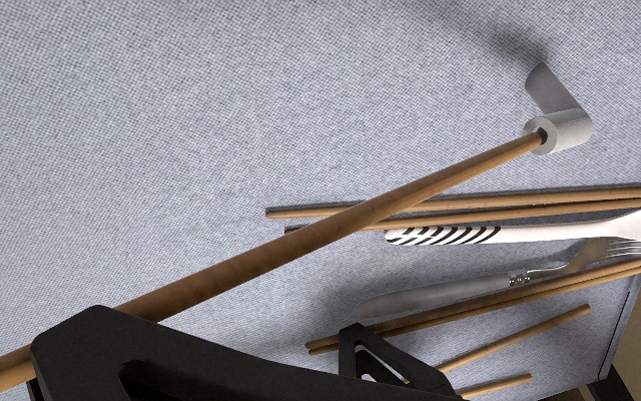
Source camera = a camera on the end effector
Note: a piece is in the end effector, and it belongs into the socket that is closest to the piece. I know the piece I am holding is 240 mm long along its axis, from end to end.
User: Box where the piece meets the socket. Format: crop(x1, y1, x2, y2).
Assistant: crop(470, 80, 580, 190)
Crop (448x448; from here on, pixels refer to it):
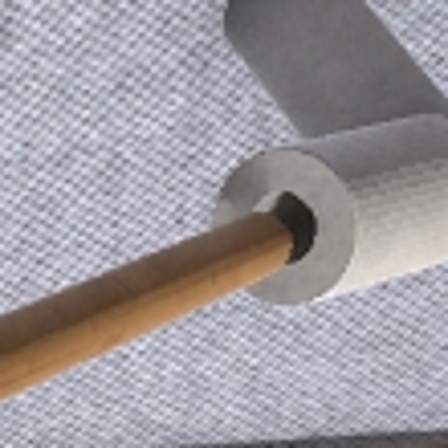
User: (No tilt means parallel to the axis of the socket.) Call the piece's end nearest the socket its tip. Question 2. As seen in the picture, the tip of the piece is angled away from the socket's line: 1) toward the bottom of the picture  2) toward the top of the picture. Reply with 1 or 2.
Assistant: 2
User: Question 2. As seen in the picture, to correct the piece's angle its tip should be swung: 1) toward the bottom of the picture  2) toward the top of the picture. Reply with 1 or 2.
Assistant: 1
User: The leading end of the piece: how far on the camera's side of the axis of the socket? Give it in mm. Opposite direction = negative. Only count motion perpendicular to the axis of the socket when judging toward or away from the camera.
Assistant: -0.5
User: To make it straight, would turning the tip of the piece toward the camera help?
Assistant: Yes
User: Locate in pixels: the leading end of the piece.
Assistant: (262, 243)
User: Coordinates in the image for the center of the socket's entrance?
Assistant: (282, 227)
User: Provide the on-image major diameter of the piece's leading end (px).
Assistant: 65 px
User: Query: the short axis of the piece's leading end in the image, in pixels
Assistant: 60 px
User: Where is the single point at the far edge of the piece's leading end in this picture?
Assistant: (232, 251)
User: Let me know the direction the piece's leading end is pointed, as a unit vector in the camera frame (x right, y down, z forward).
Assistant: [0.64, -0.24, 0.73]
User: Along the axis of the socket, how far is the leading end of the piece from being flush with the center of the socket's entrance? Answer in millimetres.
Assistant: 3.6 mm
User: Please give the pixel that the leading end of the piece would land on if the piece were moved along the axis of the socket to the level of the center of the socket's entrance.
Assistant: (280, 238)
